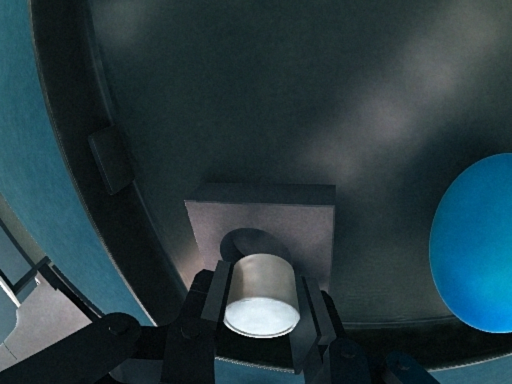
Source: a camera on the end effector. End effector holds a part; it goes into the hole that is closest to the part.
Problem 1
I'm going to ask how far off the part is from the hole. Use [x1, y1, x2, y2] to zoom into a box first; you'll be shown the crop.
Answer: [190, 200, 340, 350]
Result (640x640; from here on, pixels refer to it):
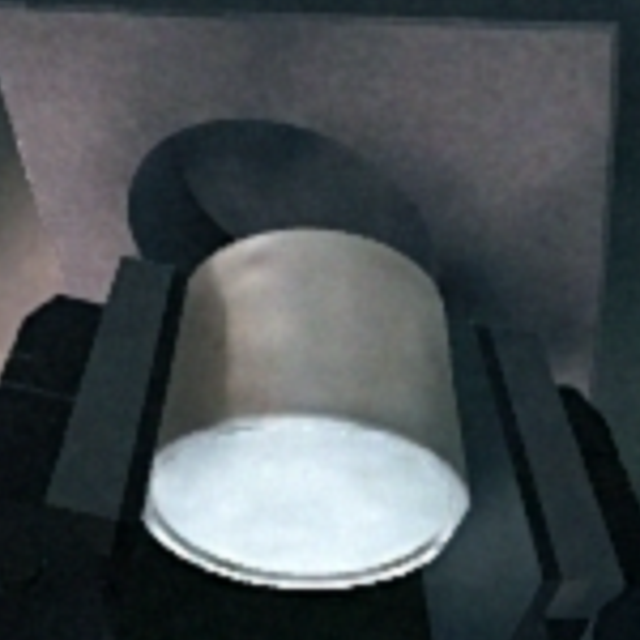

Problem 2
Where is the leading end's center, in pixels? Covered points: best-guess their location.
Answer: (311, 320)

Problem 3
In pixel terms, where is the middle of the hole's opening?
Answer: (277, 249)

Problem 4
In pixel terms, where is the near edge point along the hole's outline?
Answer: (319, 133)

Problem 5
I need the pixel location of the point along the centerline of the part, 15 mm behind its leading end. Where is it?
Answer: (305, 436)

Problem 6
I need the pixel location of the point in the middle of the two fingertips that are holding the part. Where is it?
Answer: (307, 409)

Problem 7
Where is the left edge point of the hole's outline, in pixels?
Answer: (129, 188)

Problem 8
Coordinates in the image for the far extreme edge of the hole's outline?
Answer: (242, 342)

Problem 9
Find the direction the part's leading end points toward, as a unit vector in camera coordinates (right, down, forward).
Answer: [0.06, -0.49, 0.87]

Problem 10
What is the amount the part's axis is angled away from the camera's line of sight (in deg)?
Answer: 48

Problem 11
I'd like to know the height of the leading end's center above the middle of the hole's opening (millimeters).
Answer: 5.7

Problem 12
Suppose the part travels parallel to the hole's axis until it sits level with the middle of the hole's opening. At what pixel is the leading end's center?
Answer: (325, 283)

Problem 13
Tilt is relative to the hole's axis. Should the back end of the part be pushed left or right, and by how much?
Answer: Left, 13°

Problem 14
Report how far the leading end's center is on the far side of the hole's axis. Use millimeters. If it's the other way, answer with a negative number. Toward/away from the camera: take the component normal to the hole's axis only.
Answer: 2.2

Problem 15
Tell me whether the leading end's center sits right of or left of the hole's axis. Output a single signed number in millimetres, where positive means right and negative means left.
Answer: 6.2

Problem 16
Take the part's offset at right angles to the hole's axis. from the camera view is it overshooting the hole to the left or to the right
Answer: to the right
